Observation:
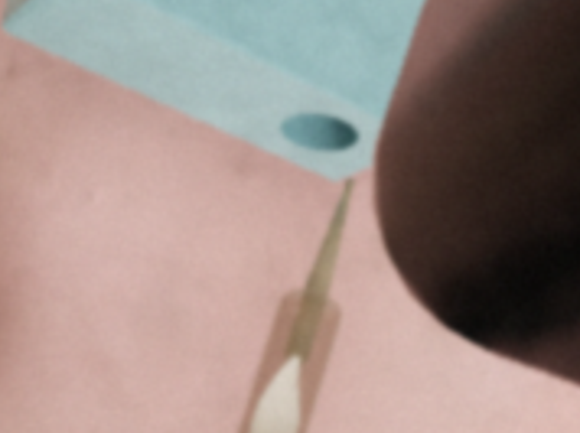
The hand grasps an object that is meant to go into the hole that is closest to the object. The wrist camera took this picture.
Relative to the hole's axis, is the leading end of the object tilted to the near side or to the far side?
far side

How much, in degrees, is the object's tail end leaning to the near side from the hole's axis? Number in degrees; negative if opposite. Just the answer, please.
3.6

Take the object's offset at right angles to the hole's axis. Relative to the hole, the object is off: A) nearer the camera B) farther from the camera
B

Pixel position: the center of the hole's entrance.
(319, 132)

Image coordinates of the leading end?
(351, 180)

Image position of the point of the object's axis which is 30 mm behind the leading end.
(281, 402)

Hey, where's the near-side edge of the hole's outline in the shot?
(321, 114)

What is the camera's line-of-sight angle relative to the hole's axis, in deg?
63.5 degrees

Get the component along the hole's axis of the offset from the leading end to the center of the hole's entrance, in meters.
0.004 m

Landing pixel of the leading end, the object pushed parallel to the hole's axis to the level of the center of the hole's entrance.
(356, 148)
